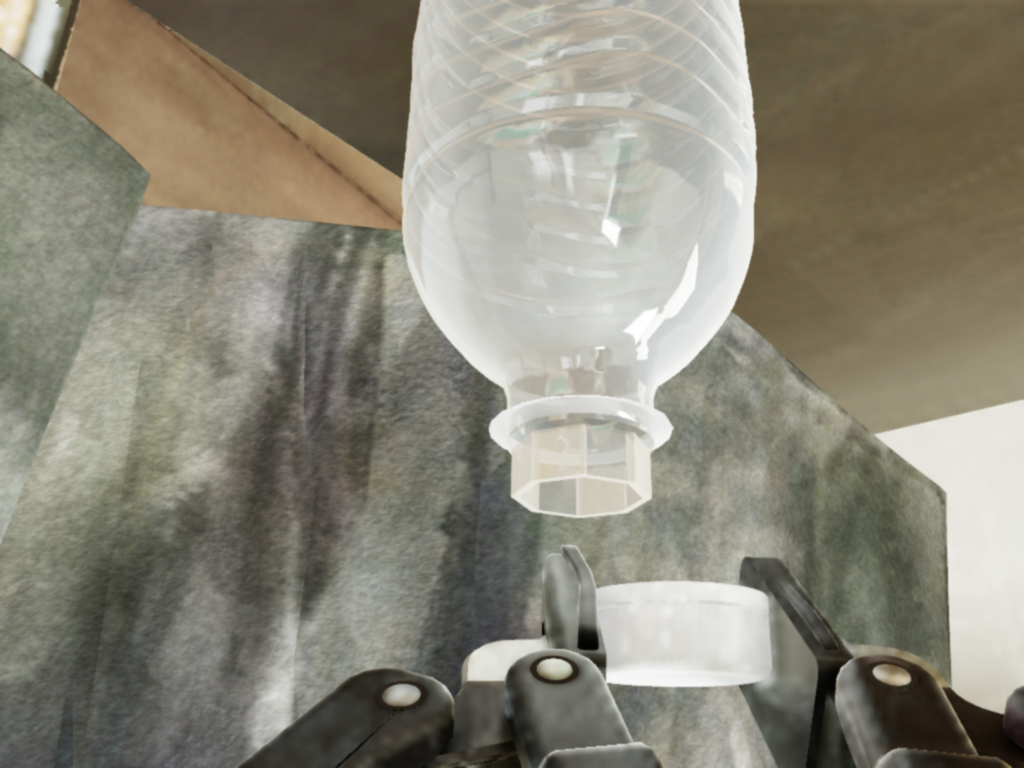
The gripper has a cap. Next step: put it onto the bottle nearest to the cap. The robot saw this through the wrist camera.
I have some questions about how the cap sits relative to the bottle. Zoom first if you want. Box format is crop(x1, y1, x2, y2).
crop(310, 208, 870, 768)
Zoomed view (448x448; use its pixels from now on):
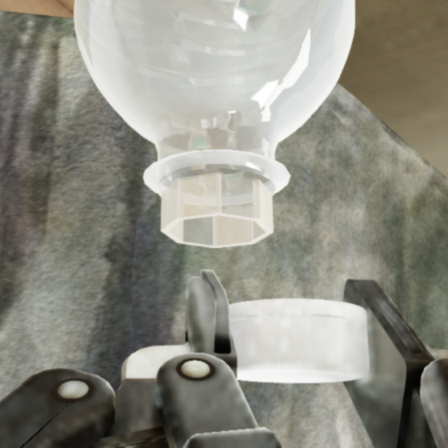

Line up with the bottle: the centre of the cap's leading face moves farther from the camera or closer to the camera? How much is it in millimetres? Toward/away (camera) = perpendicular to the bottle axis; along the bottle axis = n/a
Farther, 2.9 mm

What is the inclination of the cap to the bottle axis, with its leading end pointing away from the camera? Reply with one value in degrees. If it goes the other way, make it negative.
-3

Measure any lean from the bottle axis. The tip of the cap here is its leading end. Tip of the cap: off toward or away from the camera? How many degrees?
Toward, 3°

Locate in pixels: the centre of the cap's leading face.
[290, 311]

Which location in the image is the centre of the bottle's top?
[217, 231]

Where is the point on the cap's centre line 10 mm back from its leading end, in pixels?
[292, 365]

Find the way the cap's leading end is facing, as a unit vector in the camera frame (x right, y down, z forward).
[0.02, -0.93, 0.37]

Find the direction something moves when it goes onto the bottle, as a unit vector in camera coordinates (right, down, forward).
[0.02, -0.91, 0.42]

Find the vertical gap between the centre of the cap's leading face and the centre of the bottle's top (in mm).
17.4 mm

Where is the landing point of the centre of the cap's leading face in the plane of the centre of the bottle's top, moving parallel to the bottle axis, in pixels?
[286, 226]

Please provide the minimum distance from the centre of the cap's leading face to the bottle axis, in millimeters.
14.4 mm
